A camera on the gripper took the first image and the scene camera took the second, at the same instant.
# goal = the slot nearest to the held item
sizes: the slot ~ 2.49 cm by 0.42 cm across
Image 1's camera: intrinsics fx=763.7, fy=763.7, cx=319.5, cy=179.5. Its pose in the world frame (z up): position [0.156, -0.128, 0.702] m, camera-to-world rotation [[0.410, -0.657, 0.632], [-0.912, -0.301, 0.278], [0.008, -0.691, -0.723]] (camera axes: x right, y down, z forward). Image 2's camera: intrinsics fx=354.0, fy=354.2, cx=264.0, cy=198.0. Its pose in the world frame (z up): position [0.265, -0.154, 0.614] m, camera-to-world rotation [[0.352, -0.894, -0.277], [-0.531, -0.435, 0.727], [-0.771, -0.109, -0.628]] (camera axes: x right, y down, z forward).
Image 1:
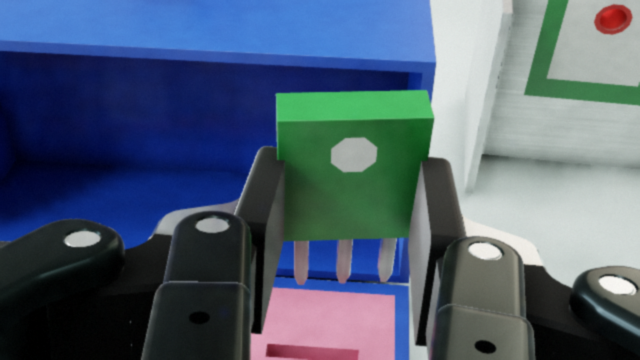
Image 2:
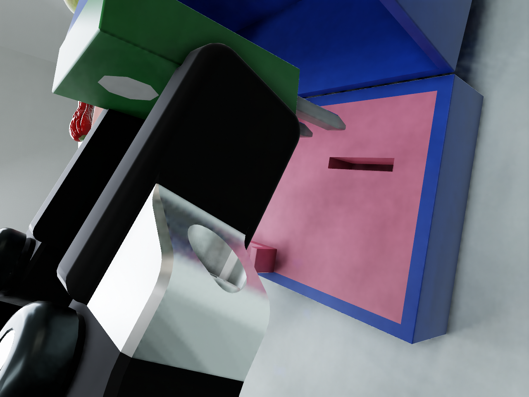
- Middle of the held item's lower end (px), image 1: (342, 282)
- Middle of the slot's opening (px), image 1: (312, 353)
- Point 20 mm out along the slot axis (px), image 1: (312, 310)
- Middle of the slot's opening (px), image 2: (358, 163)
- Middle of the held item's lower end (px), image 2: (311, 135)
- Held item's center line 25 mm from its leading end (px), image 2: (229, 102)
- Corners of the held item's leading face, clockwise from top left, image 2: (281, 138), (347, 123), (346, 131), (281, 145)
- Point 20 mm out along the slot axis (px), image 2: (315, 151)
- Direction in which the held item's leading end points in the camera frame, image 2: [0.76, 0.16, 0.64]
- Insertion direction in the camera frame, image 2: [0.77, 0.11, 0.63]
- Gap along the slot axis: 30 mm
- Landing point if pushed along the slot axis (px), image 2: (378, 156)
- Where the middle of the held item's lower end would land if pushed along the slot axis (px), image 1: (339, 347)

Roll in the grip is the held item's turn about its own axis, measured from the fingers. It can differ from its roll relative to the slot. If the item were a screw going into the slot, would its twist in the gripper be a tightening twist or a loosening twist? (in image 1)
It would be a loosening twist of 9 degrees.

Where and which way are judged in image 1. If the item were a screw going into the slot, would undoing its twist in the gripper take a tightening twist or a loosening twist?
It would take a tightening twist of 9 degrees.

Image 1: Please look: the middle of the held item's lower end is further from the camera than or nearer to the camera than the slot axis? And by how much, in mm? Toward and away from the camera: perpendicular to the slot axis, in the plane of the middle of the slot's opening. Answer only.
2 mm further

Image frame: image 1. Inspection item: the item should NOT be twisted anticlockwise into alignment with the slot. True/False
True

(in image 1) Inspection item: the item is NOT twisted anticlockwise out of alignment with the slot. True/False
False

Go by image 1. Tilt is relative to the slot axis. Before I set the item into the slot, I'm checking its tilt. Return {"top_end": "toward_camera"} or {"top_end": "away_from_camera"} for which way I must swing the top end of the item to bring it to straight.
{"top_end": "toward_camera"}

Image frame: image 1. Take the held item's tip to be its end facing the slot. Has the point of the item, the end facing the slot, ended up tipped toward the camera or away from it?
Toward the camera
